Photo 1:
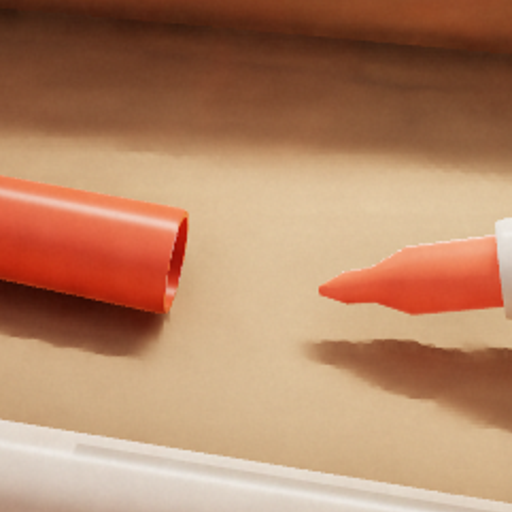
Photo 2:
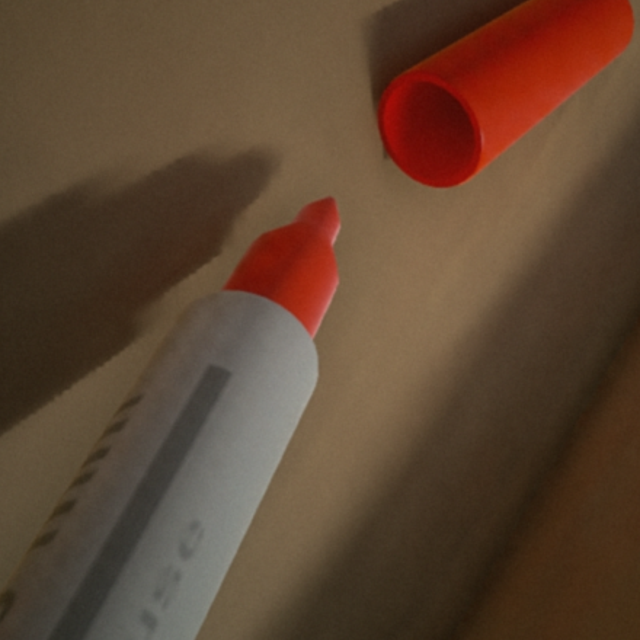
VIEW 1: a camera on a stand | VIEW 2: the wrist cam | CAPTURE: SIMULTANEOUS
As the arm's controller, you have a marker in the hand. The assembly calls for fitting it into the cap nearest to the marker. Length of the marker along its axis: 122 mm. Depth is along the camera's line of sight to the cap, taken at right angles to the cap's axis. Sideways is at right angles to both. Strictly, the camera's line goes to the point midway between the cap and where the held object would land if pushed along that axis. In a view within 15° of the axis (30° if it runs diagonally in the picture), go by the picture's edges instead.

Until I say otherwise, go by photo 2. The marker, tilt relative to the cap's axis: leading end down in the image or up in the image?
up
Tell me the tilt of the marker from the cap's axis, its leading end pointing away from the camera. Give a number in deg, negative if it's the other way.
9
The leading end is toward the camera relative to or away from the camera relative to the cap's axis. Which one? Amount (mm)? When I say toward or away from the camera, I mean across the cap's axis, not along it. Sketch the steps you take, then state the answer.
Photo 2: leading end at [330, 201], cap at [428, 131]
Photo 1: leading end at [319, 290], cap at [176, 261]
Let g be the gap along the axis, d the offset away from photo 2's camera, and s the offset downward in photo 2
s ≈ 0.1 mm
In photo 2 it looks 10.2 mm out along the axis: 0.62 g + 0.78 d = 10.2
In photo 1 it looks 15.9 mm out along the axis: 0.99 g + 0.12 d + 0.05 s = 15.9
Solving: g = 16.0 mm, d = 0.3 mm
Answer: away, 0.3 mm
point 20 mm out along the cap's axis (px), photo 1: [355, 297]
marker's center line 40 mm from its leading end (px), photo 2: [137, 548]
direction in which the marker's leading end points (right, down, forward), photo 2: [0.20, -0.60, 0.77]
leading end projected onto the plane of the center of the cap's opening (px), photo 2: [426, 134]
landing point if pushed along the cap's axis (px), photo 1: [176, 262]
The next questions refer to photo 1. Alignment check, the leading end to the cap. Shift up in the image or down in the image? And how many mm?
up, 0.1 mm
